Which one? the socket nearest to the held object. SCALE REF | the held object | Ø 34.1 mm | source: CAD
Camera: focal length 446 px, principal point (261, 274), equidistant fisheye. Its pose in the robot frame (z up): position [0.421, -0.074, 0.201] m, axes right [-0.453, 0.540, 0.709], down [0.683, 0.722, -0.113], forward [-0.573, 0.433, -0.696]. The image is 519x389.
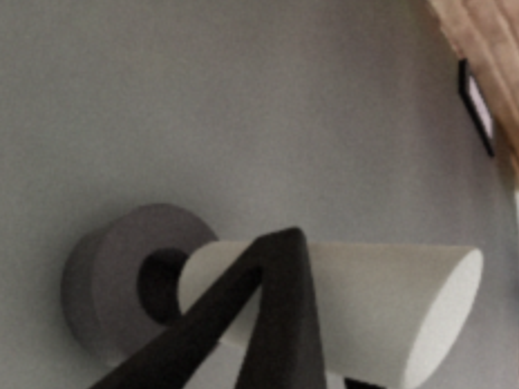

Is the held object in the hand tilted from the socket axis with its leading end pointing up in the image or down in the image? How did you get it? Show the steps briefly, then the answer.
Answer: Leading end at (217, 290)
50 mm back along its center line: (330, 306)
If it were straight, that would be at (336, 273)
The difference has a component of 31.4 px down in the image
At about 3.71 px/mm, that's 31.4 / 3.71 = 8.5 mm
Its rear end leans asin(8.5 / 50) = 10° that way, so its leading end points up in the image
Answer: up

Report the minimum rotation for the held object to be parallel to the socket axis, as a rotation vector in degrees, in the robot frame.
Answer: [5, -9, 0]

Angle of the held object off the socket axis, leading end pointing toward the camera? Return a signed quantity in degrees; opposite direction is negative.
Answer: -4

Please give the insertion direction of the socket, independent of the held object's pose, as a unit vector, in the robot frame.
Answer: [0.00, 0.00, -1.00]

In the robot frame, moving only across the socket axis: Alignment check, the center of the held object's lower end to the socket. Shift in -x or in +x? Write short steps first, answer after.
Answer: Move down in the image ≈ -3.9 mm, along [0.61, 0.79, 0.00]
Move away from the camera ≈ 10.1 mm, along [-0.79, 0.61, 0.00]
x: -3.9 × 0.61 + 10.1 × -0.79 = -10.4 mm
Answer: -x

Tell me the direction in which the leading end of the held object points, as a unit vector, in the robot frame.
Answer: [-0.16, -0.09, -0.98]

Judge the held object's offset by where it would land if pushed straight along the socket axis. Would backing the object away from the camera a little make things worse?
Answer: No

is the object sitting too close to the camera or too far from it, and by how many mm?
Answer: too close to the camera, 10.1 mm

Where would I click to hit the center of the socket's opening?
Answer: (171, 286)

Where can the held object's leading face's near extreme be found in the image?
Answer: (176, 296)

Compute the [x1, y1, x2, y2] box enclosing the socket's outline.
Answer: [136, 247, 203, 326]

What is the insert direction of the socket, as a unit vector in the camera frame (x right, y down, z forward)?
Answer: [-0.71, 0.11, 0.70]

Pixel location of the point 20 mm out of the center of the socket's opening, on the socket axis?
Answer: (199, 282)

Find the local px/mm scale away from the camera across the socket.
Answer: 1.9

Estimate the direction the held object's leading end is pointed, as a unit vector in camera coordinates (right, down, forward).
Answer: [-0.67, -0.06, 0.74]

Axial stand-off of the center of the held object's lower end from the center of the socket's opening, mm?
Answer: 42.8 mm

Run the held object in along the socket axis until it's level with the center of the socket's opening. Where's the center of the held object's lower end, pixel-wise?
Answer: (153, 298)
